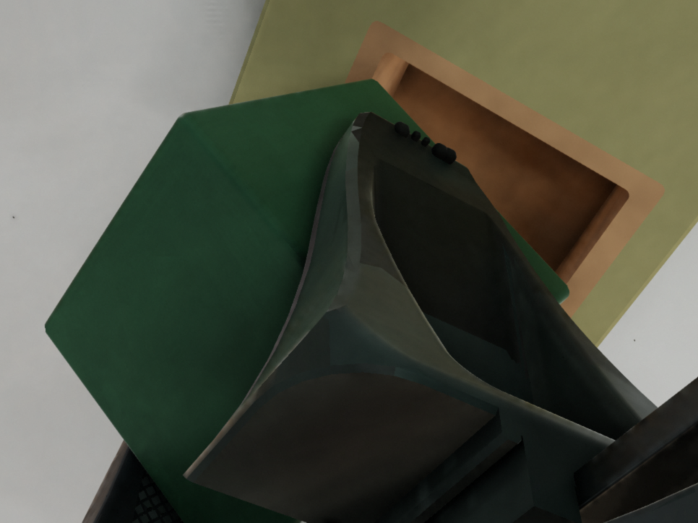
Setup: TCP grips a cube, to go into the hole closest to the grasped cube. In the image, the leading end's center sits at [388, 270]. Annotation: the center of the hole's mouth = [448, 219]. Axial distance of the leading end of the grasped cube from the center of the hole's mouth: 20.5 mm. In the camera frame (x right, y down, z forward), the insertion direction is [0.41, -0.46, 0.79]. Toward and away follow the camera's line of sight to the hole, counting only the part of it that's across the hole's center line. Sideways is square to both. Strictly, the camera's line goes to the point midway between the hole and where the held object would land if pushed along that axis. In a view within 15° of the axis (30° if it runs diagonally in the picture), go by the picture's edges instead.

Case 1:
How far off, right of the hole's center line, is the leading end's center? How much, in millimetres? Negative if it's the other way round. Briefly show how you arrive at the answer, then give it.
Leading end at [388, 270], hole at [448, 219]
Gap along the axis ≈ 20.5 mm
Pushed straight in, it lands at [428, 214]
Its miss has a component of 19.4 px left
Scale that way ≈ 5.17 px/mm
Offset = 19.4 / 5.17 = 3.8 mm
Answer: -3.8

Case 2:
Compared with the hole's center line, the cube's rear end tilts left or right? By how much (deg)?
left, 16°

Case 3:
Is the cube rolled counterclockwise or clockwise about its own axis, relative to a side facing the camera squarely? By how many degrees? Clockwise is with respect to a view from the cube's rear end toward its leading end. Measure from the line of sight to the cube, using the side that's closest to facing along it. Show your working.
Across its leading end, its midline runs from [301, 169] to [481, 378]
Square to the camera, that would run from [327, 146] to [451, 396]
So it's rolled about 18° counterclockwise
Answer: counterclockwise, 18°

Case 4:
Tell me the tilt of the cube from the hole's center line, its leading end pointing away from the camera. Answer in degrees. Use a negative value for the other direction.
8

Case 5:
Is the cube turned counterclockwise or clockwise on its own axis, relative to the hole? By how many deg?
clockwise, 9°

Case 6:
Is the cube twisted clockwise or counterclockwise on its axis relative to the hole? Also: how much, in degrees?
clockwise, 9°

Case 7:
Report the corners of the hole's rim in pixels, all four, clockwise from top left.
[385, 48], [632, 193], [503, 370], [297, 240]

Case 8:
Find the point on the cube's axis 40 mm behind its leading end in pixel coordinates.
[245, 340]

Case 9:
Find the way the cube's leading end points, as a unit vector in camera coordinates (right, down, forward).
[0.56, -0.18, 0.81]

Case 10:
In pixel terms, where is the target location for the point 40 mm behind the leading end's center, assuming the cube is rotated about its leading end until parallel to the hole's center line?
[285, 414]
